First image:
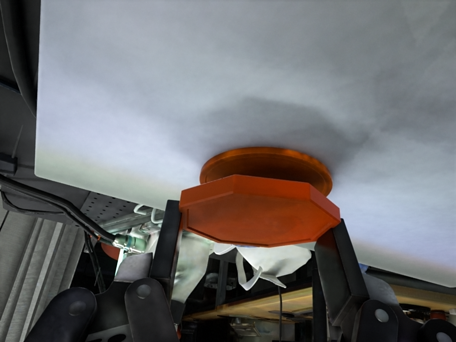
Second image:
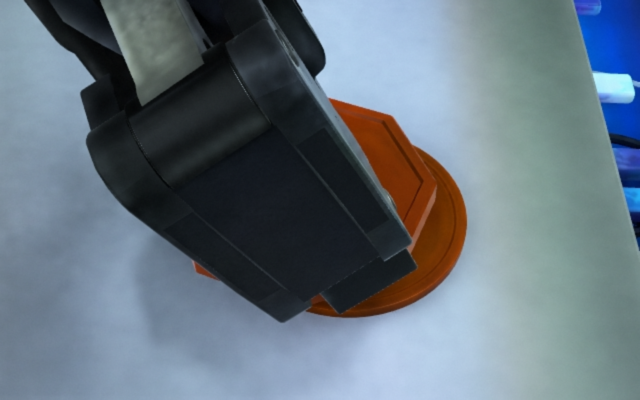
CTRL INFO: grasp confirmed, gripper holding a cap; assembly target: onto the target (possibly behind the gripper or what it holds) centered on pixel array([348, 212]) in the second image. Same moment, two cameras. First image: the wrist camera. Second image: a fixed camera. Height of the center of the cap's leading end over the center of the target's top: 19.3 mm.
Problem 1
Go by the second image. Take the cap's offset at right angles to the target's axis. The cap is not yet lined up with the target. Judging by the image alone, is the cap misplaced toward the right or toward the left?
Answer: Toward the left

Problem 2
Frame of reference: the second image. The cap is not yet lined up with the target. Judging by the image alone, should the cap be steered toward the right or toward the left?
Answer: Toward the right

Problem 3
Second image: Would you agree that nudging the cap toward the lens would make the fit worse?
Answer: Yes

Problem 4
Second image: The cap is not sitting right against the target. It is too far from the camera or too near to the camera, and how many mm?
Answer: Too near to the camera, by 11.8 mm.

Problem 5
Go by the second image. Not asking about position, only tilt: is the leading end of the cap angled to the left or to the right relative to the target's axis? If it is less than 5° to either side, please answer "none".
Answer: none
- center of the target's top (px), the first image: (264, 187)
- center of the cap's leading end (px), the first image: (255, 210)
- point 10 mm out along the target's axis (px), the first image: (263, 205)
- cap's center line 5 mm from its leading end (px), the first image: (255, 220)
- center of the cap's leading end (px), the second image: (300, 198)
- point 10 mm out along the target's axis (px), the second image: (348, 188)
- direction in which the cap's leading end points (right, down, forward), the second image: [0.02, 0.66, 0.75]
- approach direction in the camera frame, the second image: [0.01, 0.65, 0.76]
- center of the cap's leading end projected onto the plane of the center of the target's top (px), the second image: (302, 245)
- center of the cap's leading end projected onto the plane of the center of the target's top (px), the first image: (257, 171)
